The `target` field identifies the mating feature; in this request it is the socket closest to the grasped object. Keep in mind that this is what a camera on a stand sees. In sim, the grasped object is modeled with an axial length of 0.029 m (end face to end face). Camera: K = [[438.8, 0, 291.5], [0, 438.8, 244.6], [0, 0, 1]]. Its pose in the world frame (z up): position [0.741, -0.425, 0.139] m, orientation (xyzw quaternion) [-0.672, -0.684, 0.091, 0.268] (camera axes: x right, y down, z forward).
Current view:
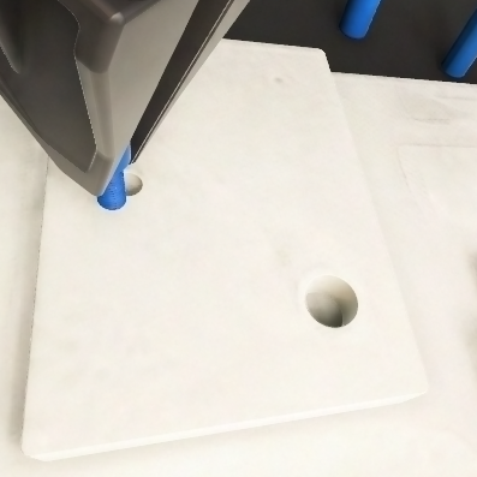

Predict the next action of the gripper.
Shift the grasped object 5 mm right and 6 mm away from the camera. Then push it straight in.
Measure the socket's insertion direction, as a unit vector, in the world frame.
[0.00, 0.00, -1.00]
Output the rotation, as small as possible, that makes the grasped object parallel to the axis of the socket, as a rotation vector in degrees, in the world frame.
[1, -1, 0]
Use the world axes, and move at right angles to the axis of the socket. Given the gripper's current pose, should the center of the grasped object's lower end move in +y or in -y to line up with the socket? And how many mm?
3 mm +y
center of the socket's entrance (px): (127, 184)
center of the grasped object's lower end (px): (112, 199)
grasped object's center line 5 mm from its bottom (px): (110, 190)
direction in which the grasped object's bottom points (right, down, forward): [-0.26, 0.47, 0.84]
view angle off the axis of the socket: 37 degrees
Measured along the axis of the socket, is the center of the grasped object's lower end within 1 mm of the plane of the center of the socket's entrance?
yes
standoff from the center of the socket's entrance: 0 mm
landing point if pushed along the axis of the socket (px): (112, 200)
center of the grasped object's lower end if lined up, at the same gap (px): (127, 183)
